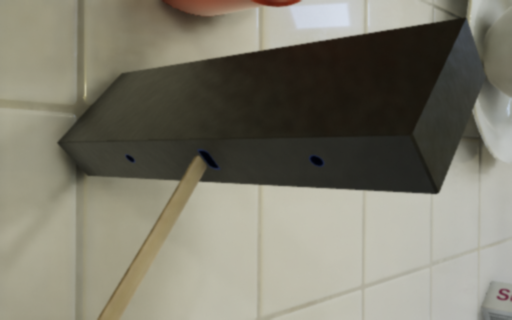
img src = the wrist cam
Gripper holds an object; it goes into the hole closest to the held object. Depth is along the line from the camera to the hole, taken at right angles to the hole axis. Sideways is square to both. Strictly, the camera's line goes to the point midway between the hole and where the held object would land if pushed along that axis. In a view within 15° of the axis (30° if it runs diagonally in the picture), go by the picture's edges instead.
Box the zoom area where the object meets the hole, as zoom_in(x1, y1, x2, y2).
zoom_in(130, 110, 270, 250)
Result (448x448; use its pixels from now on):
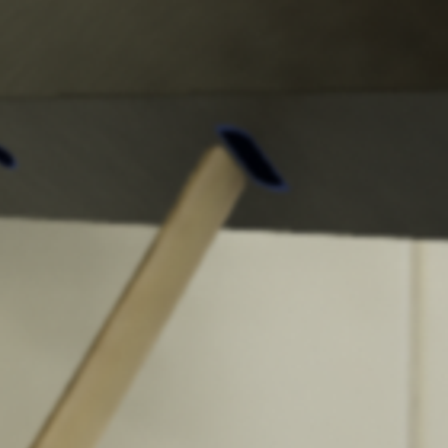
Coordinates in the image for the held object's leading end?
[228, 162]
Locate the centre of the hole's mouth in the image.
[252, 158]
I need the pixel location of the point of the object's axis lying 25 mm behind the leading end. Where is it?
[99, 368]
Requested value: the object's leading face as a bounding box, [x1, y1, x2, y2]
[208, 141, 249, 182]
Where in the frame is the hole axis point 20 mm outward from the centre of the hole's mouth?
[138, 317]
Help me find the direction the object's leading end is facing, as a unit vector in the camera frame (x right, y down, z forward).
[0.39, -0.71, 0.58]
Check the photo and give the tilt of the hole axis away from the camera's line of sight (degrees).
62 deg
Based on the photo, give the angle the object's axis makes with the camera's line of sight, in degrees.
57 deg
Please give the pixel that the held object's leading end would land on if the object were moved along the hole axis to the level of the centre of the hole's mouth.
[243, 142]
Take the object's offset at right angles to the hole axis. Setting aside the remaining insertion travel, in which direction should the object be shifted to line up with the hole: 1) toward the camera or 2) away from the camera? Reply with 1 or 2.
2
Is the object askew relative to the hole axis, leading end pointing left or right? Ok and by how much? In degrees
Left, 3 deg
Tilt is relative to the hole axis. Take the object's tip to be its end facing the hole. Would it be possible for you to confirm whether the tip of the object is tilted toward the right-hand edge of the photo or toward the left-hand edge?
It is tilted toward the left-hand edge.
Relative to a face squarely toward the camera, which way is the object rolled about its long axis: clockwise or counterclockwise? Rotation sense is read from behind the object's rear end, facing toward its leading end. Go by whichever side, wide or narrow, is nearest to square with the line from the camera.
Clockwise
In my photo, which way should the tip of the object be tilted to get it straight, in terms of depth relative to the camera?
Toward the camera
